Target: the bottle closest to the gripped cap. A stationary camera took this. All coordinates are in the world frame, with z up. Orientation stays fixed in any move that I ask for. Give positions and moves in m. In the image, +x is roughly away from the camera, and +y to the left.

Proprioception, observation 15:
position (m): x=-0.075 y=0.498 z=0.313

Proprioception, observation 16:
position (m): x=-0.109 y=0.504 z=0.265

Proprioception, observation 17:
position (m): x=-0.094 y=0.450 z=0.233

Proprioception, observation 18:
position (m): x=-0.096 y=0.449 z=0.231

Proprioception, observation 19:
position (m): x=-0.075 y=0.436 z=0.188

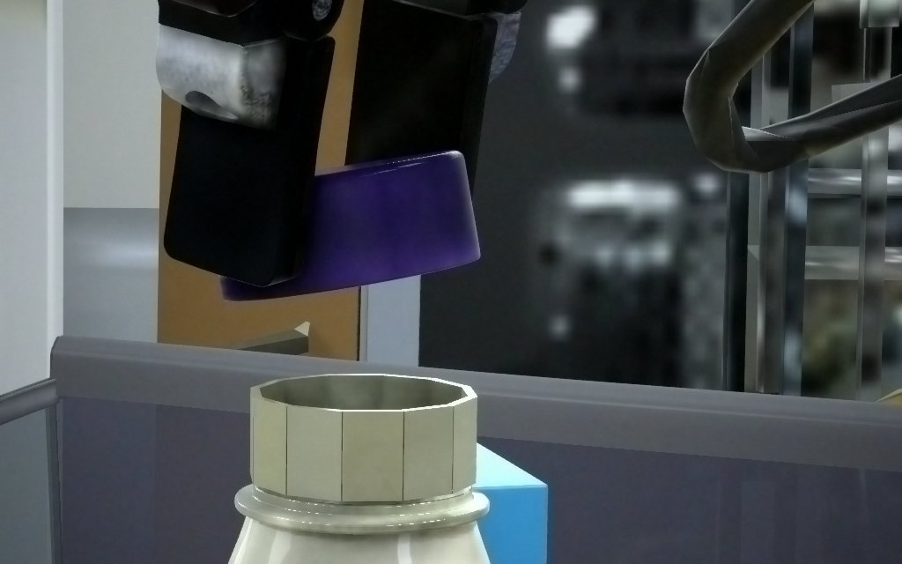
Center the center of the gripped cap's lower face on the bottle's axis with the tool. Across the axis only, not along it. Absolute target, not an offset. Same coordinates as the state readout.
x=-0.076 y=0.434 z=0.188
